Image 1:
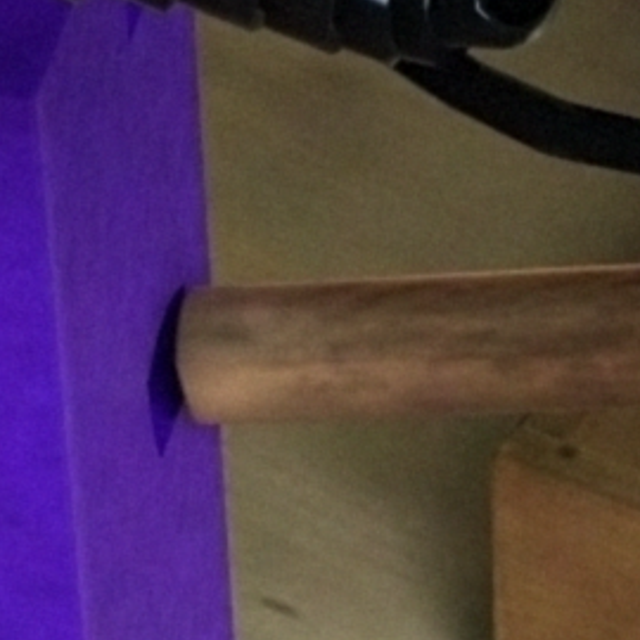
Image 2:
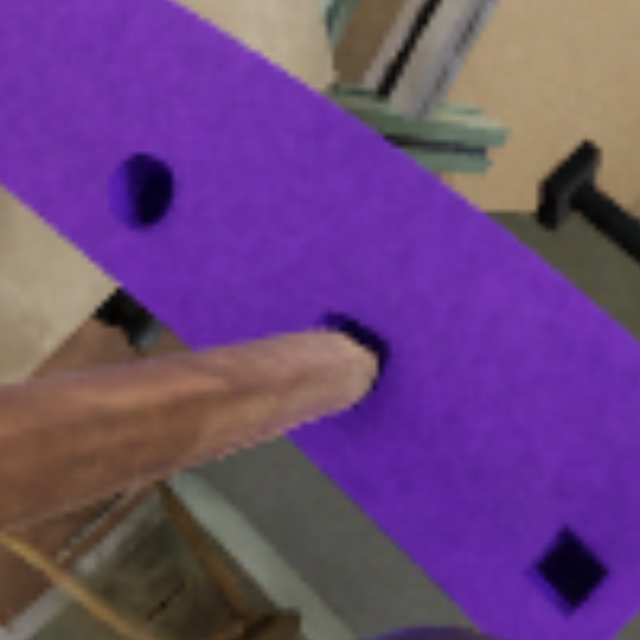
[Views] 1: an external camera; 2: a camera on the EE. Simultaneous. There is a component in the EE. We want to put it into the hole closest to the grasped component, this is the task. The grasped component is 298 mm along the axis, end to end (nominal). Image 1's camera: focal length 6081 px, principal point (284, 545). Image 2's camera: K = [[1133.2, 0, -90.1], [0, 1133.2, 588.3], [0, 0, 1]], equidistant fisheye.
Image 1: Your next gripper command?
Swing the component's rear end 9.1 degrees down in the image, pivoting on its leading end. Shift the component 1.9 mm down in the image. Then push it straight in.
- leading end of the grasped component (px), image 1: (187, 356)
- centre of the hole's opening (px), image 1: (169, 371)
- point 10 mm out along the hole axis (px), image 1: (255, 382)
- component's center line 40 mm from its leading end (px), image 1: (541, 346)
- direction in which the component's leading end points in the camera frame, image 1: [-0.98, 0.02, 0.21]
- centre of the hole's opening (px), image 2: (342, 359)
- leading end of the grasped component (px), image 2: (341, 367)
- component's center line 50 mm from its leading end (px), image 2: (237, 391)
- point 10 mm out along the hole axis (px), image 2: (323, 354)
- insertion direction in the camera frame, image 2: [0.67, -0.08, 0.74]
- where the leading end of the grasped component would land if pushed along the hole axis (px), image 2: (344, 368)
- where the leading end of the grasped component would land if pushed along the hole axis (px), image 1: (170, 354)
